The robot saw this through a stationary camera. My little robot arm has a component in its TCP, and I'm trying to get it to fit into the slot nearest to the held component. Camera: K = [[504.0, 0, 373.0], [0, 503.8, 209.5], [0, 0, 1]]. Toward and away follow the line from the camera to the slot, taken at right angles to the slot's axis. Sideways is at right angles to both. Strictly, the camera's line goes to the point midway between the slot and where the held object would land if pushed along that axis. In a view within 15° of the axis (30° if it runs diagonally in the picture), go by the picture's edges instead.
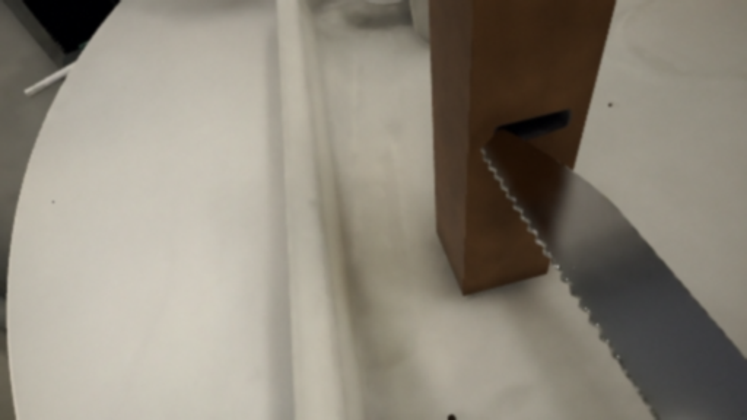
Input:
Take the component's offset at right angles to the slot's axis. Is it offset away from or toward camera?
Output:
Toward
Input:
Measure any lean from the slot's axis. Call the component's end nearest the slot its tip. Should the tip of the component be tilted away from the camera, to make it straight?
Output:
Yes
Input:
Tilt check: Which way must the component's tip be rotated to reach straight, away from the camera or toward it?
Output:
The tip must be rotated 3° away from the camera.
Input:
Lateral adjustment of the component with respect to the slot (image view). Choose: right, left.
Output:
Right
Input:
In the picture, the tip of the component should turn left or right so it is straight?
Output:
right
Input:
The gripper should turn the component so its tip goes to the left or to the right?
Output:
So the tip goes to the right.
